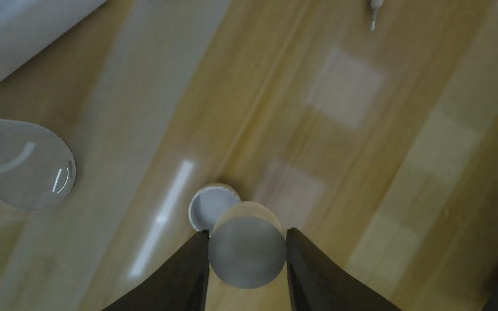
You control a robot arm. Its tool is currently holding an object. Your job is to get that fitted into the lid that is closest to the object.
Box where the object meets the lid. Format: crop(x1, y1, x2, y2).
crop(120, 110, 320, 310)
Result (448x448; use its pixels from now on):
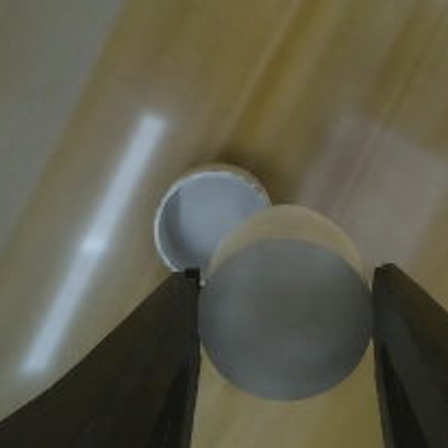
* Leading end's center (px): (286, 262)
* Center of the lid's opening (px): (214, 229)
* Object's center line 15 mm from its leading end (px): (285, 296)
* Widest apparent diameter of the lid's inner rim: 111 px
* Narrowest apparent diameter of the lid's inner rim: 106 px
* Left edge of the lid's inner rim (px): (157, 228)
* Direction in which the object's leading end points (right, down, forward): [0.00, -0.13, 0.99]
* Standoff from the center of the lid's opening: 0.0214 m
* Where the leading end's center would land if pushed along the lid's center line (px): (281, 230)
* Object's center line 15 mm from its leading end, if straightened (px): (291, 294)
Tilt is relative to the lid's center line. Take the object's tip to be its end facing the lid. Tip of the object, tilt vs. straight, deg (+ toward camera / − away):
3°
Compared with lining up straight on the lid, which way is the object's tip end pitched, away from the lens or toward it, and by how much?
Toward the lens, 3°
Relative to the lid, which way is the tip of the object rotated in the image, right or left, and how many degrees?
Right, 4 degrees
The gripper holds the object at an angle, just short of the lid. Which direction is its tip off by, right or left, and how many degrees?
Right, 4 degrees
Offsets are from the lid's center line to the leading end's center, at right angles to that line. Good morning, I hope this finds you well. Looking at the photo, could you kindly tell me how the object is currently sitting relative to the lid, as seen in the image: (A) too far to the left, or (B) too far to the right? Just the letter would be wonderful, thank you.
B
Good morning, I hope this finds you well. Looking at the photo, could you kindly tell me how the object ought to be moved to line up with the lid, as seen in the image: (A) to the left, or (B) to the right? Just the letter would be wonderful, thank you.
A
